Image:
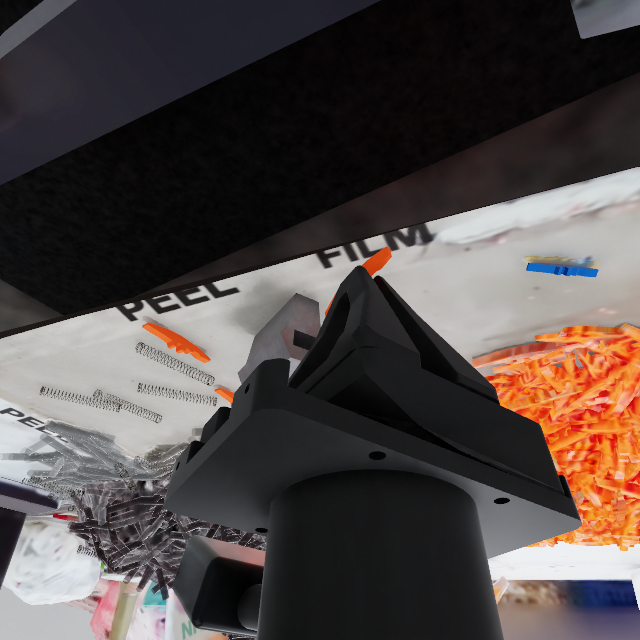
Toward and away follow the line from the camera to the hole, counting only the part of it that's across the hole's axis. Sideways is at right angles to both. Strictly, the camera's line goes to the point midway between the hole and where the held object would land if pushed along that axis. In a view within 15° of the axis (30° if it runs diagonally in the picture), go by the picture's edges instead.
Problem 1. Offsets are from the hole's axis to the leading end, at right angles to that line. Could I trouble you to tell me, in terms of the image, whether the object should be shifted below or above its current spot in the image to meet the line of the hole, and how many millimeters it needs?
Below, 1.7 mm
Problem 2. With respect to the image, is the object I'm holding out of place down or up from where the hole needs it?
up
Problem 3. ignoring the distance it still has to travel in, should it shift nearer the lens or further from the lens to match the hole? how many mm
nearer the lens, 4.3 mm
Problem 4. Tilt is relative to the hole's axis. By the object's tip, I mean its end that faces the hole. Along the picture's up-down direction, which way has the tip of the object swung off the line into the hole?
Downward
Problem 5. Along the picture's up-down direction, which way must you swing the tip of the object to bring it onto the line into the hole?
Upward
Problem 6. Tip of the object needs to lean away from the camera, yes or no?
Yes
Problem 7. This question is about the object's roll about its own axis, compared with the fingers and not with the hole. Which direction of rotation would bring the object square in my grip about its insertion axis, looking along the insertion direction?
Clockwise
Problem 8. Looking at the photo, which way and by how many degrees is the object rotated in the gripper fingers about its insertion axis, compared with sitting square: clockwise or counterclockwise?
counterclockwise, 9.6°
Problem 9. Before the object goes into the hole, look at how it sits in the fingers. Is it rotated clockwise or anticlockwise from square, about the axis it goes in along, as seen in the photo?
It's rotated anticlockwise from square.
